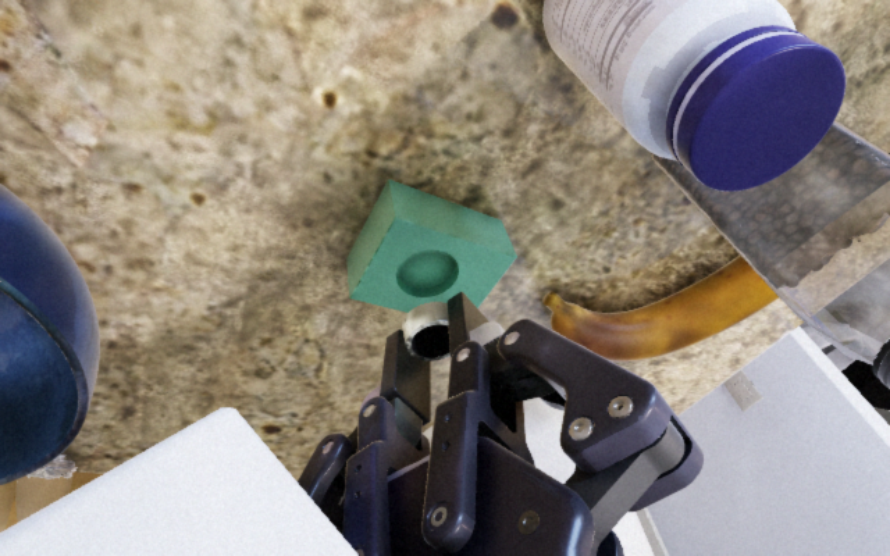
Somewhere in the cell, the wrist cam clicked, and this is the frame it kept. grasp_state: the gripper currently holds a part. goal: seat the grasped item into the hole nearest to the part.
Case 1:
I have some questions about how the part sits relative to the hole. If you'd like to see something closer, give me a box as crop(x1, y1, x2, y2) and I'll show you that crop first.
crop(340, 200, 510, 370)
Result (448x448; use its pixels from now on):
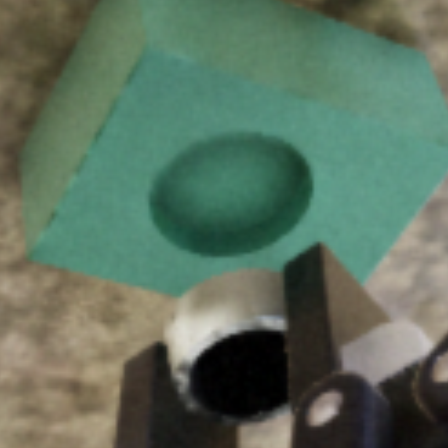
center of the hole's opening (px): [232, 197]
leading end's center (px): [241, 322]
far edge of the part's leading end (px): [252, 371]
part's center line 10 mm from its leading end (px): [251, 370]
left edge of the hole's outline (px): [150, 215]
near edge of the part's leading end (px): [229, 269]
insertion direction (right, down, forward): [-0.18, -0.67, 0.72]
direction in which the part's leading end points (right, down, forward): [-0.17, -0.66, 0.73]
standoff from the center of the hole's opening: 3.67 cm
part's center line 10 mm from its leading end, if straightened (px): [251, 371]
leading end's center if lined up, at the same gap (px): [267, 349]
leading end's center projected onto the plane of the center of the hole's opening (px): [208, 169]

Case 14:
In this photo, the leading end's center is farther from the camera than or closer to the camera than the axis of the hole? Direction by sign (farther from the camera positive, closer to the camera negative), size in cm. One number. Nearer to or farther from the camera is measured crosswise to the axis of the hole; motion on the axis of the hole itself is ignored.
-0.78

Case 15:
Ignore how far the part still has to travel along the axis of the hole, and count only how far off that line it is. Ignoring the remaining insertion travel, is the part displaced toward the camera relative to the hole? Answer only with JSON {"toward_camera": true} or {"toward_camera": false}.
{"toward_camera": true}
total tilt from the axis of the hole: 1°
